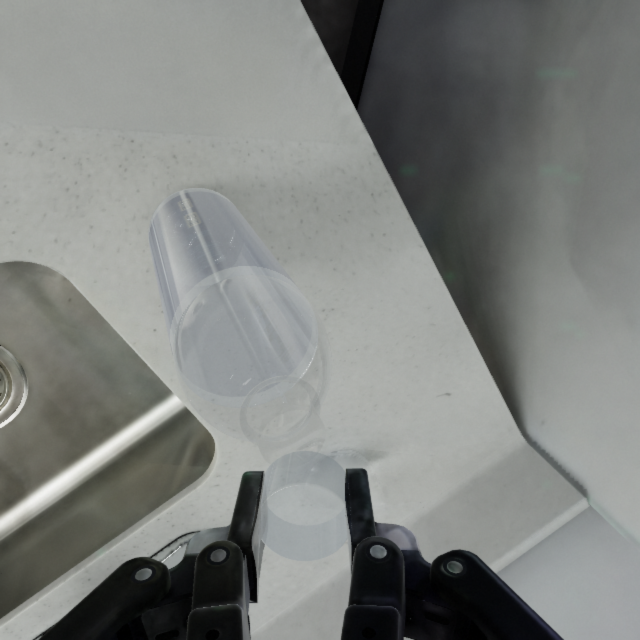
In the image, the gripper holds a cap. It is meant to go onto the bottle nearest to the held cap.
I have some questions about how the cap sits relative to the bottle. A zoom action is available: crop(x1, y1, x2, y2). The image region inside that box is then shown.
crop(170, 300, 400, 530)
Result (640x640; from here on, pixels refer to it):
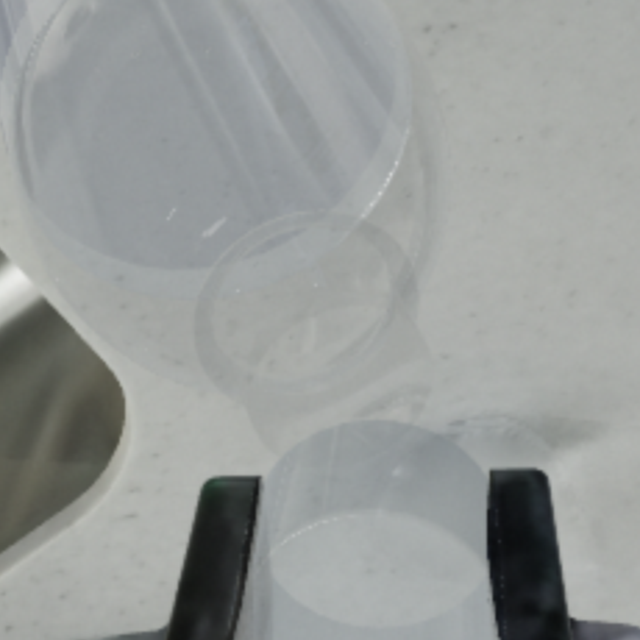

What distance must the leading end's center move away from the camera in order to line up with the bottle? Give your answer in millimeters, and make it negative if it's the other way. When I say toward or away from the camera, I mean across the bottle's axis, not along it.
-0.2

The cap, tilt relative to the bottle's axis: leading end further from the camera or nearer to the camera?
Further

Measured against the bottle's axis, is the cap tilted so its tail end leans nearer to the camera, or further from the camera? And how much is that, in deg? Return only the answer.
10° nearer

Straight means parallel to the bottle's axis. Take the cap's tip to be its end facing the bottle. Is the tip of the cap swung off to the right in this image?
Yes.

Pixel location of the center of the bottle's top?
(309, 319)

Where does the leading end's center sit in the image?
(378, 526)

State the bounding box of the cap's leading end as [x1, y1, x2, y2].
[254, 419, 501, 627]

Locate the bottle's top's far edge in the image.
(347, 403)

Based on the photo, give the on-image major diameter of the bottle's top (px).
234

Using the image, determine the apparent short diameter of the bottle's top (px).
189

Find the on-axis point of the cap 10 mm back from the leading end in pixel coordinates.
(374, 579)

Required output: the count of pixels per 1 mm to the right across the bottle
7.1

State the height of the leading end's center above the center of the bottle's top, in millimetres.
44.1

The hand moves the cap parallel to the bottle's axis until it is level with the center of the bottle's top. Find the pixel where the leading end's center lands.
(290, 329)
